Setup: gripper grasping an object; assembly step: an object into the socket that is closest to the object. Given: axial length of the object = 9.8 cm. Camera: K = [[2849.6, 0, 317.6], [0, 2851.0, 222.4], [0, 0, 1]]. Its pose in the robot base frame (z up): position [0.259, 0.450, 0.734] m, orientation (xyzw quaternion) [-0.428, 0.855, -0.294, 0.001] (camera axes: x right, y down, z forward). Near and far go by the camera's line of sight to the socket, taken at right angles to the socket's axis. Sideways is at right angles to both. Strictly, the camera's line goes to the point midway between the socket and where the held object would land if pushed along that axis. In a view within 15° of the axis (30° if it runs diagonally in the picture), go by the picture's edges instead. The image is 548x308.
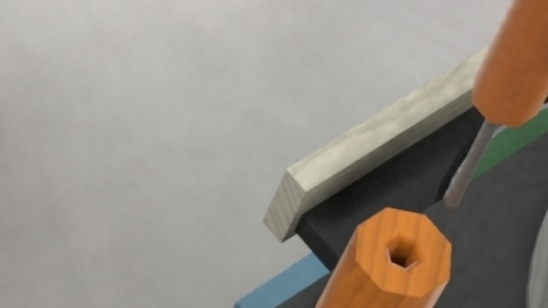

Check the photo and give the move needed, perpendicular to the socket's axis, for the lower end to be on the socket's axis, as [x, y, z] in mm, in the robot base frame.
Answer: [0.7, 8.1, 0.0]
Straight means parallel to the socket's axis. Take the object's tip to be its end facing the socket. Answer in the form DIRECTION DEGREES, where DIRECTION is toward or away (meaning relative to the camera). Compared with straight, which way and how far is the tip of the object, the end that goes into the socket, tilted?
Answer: away 5
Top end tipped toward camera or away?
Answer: toward
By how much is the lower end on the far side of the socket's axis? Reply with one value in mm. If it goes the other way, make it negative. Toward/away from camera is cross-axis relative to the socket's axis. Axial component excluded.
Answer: 7.2
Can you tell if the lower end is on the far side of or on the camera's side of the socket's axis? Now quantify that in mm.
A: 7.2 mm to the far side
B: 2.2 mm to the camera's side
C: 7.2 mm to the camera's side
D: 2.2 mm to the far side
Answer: A
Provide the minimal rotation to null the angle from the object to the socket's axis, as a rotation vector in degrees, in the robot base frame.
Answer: [5, 1, 0]
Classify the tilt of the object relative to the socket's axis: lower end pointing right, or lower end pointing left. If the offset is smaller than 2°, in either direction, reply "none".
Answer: none
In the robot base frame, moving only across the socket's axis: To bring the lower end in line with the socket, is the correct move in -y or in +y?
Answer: +y
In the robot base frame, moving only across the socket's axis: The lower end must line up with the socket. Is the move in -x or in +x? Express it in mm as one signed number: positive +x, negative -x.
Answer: 0.7
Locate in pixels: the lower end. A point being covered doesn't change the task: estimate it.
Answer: (450, 204)
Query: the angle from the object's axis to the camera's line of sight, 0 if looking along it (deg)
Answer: 31°
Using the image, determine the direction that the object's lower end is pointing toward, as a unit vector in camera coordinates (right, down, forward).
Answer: [-0.19, 0.45, 0.87]
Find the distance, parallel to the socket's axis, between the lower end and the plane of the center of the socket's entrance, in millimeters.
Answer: 14.6 mm
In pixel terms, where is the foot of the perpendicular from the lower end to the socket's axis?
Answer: (421, 219)
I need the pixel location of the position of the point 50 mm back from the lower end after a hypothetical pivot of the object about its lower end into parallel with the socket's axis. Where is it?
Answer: (519, 82)
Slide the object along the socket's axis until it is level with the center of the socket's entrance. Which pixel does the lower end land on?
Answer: (431, 237)
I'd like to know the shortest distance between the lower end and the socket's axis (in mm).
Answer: 8.2 mm
